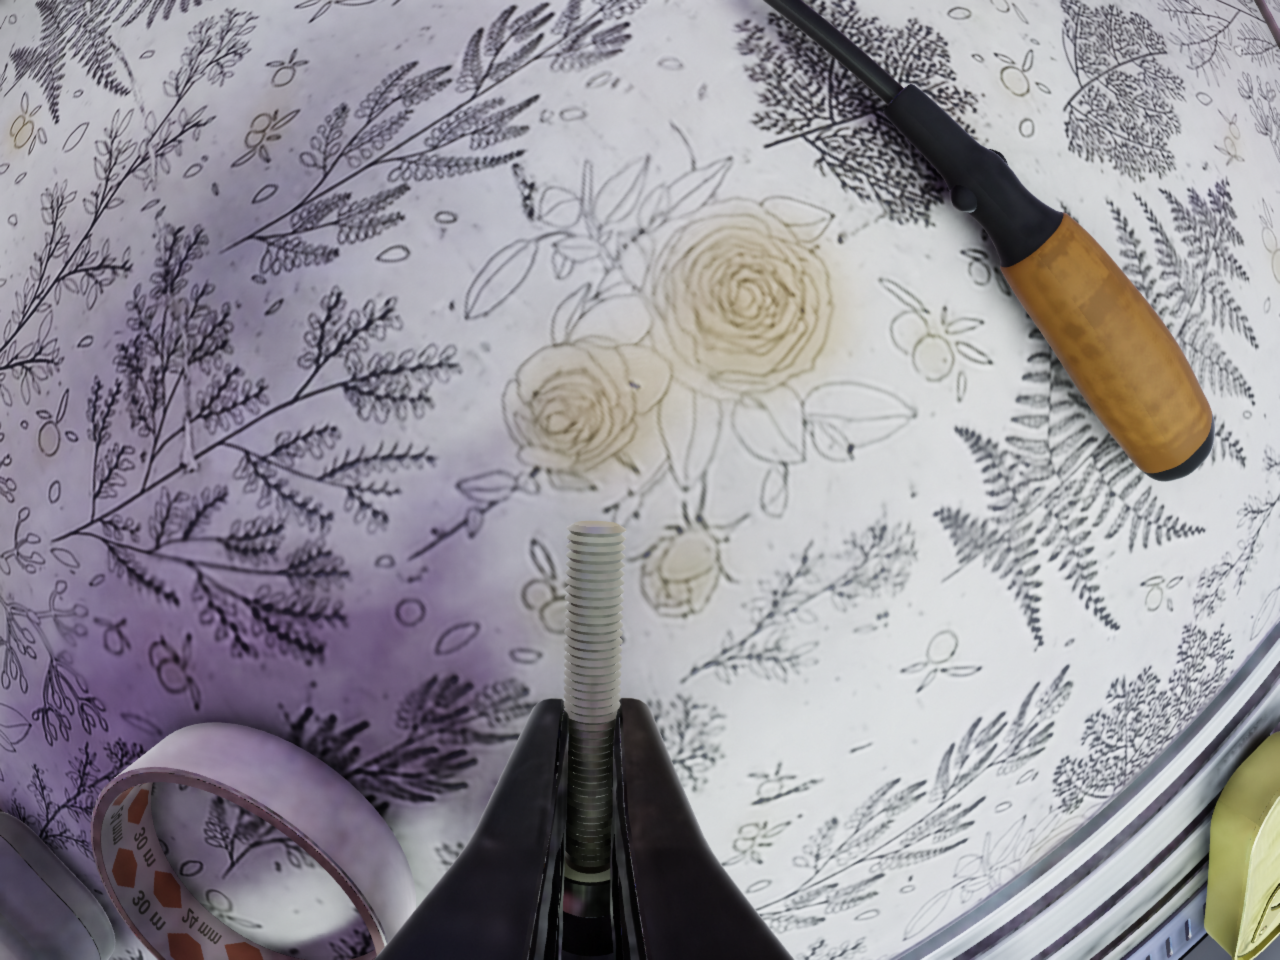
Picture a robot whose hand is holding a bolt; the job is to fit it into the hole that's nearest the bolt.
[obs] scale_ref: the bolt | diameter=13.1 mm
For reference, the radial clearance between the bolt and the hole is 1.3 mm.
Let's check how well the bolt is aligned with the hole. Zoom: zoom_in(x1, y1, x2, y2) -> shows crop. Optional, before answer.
zoom_in(400, 560, 800, 960)
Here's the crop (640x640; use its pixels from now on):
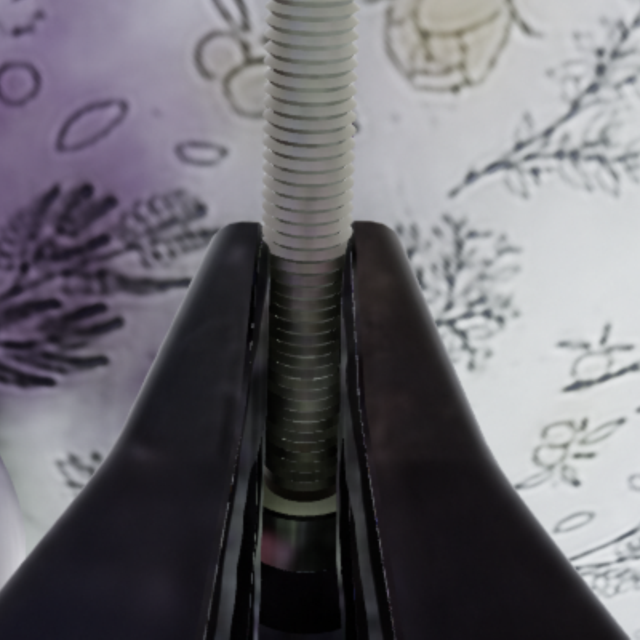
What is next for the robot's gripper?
It's lined up and straight, so push it straight in.
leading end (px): (303, 536)
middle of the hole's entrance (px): (304, 584)
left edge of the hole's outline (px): (229, 582)
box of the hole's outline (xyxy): [230, 539, 378, 633]
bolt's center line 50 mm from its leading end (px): (310, 88)
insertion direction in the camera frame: [-0.04, 1.00, 0.09]
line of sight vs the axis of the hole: 46.5 degrees
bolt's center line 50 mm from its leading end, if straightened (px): (308, 90)
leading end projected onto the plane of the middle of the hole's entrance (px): (303, 582)
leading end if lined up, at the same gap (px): (304, 538)
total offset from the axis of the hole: 0 mm
